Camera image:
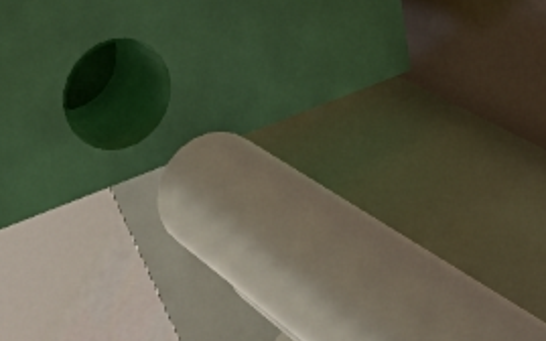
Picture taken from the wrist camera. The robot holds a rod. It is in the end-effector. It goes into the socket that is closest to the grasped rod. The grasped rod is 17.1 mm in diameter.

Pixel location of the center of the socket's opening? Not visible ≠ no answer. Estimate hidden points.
(117, 94)
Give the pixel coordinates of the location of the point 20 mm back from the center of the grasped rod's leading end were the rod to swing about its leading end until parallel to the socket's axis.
(281, 240)
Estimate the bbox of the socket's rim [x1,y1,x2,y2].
[63, 37, 171, 150]
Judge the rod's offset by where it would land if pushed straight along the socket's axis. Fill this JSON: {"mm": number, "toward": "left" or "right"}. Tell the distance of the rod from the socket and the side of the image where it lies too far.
{"mm": 1.0, "toward": "right"}
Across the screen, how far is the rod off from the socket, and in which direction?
1.0 mm to the right
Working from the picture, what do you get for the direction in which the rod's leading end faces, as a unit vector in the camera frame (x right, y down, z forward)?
[-0.46, -0.29, 0.84]
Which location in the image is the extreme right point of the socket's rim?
(171, 86)
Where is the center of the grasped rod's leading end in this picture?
(212, 190)
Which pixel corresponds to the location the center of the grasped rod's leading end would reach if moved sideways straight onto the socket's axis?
(206, 156)
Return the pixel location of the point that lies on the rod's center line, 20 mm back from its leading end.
(282, 239)
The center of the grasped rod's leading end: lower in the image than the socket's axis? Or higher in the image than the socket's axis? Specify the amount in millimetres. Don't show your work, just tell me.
5.3 mm lower
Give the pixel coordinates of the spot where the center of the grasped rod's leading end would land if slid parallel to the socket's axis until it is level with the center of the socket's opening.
(124, 125)
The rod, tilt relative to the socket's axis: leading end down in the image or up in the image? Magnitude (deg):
0°
